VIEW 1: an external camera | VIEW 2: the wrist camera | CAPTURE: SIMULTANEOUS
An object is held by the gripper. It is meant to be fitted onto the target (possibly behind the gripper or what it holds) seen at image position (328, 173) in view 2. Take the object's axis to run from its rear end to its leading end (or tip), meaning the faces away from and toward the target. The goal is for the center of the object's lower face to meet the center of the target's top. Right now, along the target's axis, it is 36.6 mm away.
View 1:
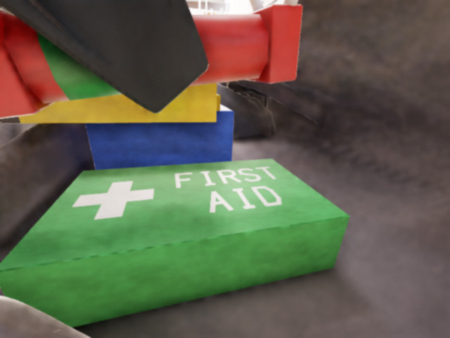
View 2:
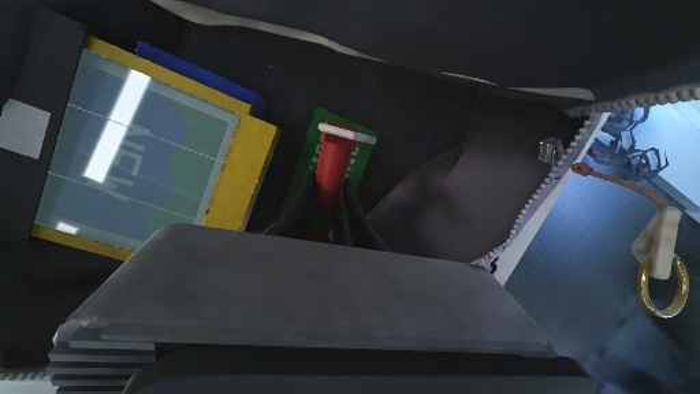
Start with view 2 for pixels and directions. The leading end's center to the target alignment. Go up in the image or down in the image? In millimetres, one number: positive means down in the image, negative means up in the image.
-7
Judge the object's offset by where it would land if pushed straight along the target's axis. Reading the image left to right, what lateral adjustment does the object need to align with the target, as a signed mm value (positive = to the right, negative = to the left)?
+5 mm
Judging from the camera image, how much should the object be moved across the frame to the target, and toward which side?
5 mm toward the right
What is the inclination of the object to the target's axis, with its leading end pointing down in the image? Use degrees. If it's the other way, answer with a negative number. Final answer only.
-8
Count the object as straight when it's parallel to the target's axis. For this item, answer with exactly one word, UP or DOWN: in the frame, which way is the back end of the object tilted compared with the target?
DOWN
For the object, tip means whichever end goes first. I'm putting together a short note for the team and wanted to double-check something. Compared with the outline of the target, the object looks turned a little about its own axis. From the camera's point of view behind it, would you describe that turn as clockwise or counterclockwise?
Counterclockwise
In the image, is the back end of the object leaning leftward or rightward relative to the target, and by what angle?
Rightward, 2°
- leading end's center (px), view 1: [167, 92]
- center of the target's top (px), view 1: [195, 189]
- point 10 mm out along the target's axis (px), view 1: [194, 166]
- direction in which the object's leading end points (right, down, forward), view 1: [0.06, 0.87, 0.48]
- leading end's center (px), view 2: [325, 186]
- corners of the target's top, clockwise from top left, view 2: [316, 105], [379, 132], [340, 234], [278, 214]
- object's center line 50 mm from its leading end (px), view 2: [333, 210]
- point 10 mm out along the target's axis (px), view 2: [329, 174]
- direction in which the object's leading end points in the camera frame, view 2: [-0.18, -0.30, 0.94]
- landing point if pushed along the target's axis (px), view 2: [323, 181]
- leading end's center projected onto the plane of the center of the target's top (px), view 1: [173, 189]
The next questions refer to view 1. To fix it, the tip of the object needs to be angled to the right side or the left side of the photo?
It needs to be angled to the left side.
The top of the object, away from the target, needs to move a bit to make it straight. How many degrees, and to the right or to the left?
7° to the right
